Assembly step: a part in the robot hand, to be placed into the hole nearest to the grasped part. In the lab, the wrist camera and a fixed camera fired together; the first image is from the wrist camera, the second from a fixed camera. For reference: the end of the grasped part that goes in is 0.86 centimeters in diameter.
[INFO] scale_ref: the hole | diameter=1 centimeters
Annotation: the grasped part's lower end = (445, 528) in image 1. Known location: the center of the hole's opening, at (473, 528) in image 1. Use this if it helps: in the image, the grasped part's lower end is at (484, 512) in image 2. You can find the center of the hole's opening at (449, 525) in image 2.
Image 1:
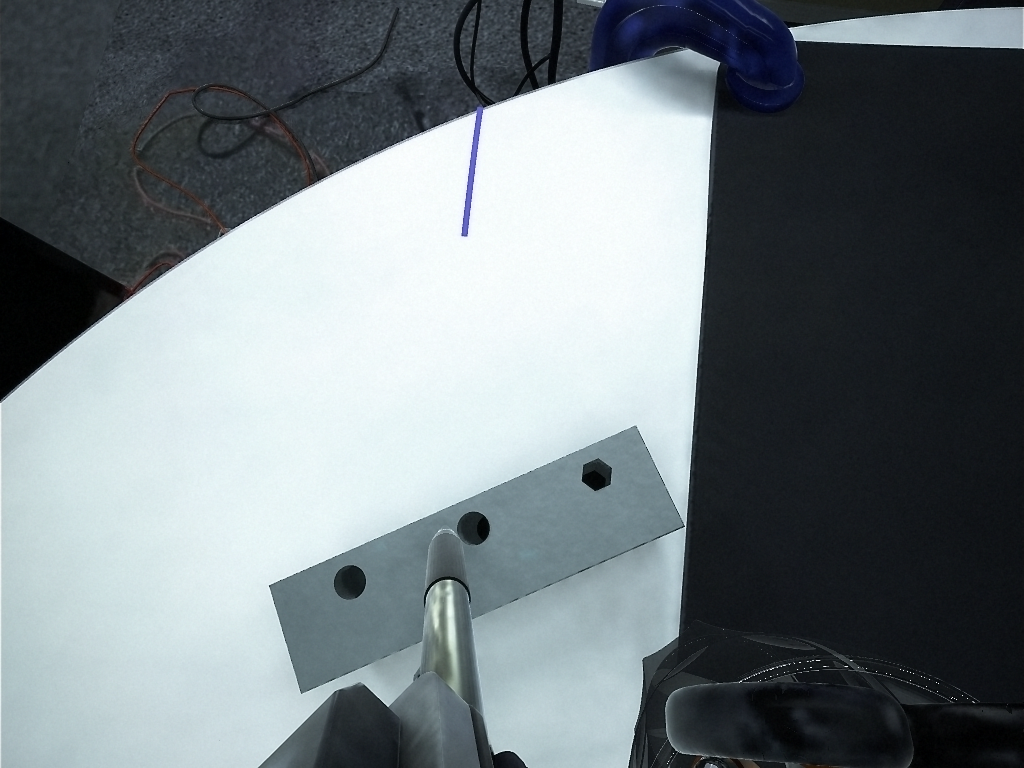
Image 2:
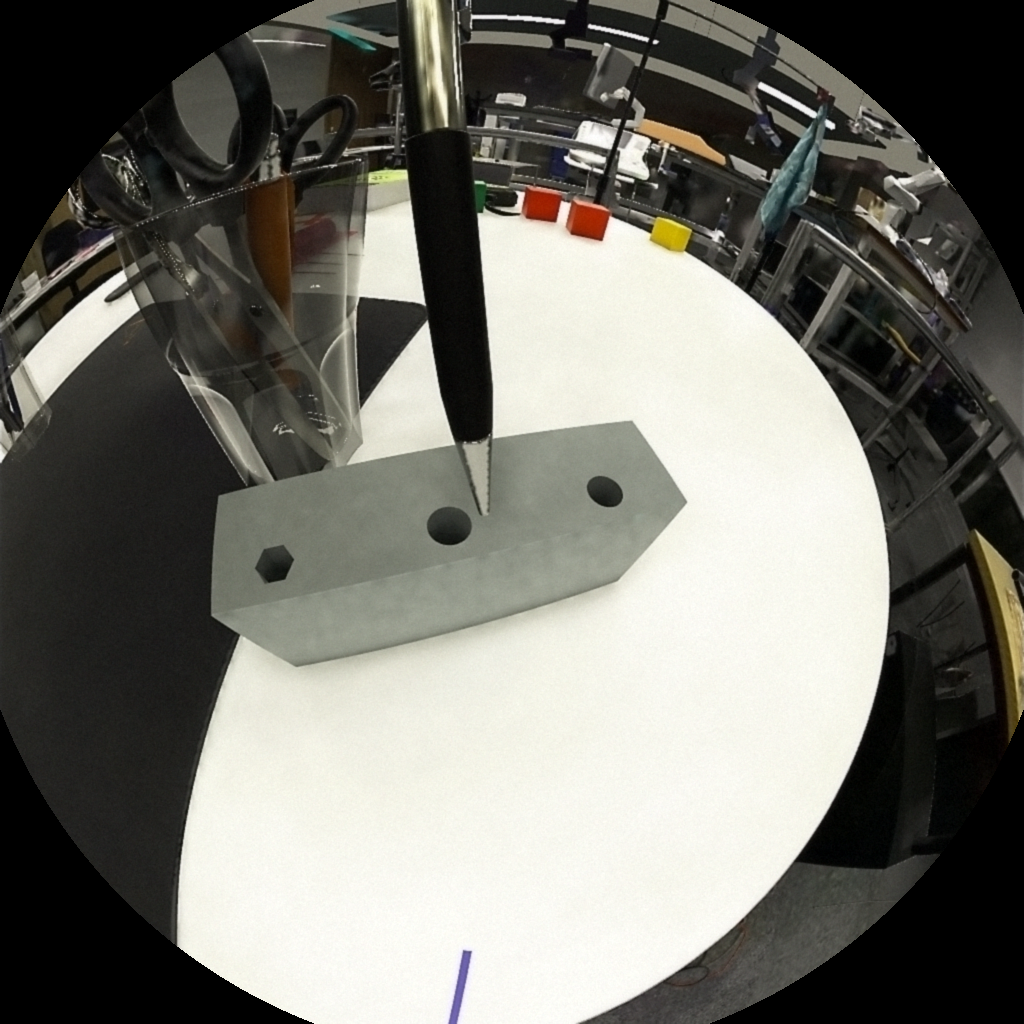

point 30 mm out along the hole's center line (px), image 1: (454, 528)
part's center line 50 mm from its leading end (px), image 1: (446, 574)
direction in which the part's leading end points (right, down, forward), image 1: [-0.11, 0.04, 0.99]
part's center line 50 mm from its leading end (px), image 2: (449, 255)
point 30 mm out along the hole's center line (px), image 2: (452, 426)
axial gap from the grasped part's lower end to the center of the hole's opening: 7 mm
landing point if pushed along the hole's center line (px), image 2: (481, 529)
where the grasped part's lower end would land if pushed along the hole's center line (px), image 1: (449, 528)

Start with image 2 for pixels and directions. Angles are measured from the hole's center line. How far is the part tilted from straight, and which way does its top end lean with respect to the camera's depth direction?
12 degrees, top end away from the camera

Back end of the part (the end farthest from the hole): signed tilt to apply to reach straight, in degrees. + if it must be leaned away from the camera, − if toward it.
-12°

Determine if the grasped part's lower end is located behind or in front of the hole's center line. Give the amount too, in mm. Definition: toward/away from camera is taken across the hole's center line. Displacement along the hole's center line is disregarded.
0 mm

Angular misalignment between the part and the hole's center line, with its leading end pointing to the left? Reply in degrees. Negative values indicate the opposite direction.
-12

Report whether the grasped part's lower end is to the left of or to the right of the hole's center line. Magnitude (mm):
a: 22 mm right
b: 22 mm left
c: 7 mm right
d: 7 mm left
c

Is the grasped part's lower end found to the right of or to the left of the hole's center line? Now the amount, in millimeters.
right, 7 mm
